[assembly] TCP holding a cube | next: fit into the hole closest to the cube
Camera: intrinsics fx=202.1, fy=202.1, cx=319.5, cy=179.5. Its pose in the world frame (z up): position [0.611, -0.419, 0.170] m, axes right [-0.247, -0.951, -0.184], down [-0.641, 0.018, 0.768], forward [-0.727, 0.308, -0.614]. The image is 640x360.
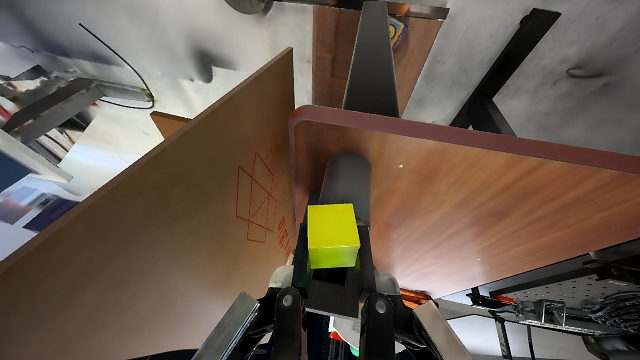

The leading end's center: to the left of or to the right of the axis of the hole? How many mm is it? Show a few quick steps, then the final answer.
Leading end at [330, 246], hole at [330, 263]
Gap along the axis ≈ 47.6 mm
Pushed straight in, it lands at [329, 266]
Its miss has a component of 0.4 px left
Scale that way ≈ 1.13 px/mm
Offset = 0.4 / 1.13 = 0.4 mm
So: 0.4 mm left
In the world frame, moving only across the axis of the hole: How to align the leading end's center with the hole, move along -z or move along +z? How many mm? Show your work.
Move right ≈ 0.3 mm, along [-0.23, -0.97, -0.10]
Move to the far side ≈ 2.7 mm, along [0.02, 0.10, -1.00]
z: 0.3 × -0.1 + 2.7 × -1.0 = -2.7 mm
So: 2.7 mm -z
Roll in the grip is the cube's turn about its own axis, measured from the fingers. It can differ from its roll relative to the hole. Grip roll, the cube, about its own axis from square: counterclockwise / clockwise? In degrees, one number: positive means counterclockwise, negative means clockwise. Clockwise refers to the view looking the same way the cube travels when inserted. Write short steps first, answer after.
Across its leading end, its midline runs from [310, 247] to [351, 245]
Square in the fingers, that would run from [310, 245] to [351, 247]
So it's rolled about 6° counterclockwise
So: 6
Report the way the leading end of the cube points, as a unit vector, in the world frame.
[-0.97, 0.22, 0.08]
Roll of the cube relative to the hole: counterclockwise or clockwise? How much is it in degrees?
13° counterclockwise
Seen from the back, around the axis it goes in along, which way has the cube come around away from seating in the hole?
Counterclockwise
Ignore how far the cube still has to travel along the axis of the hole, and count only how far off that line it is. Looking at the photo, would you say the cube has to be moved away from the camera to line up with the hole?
Yes
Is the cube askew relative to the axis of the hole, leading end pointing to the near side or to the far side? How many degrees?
5° to the near side
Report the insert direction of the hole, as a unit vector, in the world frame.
[-0.97, 0.23, 0.00]
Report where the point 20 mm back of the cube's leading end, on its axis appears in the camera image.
[331, 232]
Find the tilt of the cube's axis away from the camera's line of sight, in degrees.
26
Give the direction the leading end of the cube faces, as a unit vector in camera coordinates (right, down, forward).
[0.02, 0.69, 0.72]
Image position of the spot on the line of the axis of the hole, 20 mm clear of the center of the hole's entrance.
[330, 256]
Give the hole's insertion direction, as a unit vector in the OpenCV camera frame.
[0.02, 0.63, 0.78]
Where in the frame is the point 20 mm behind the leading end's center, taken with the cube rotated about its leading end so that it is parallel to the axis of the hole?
[331, 234]
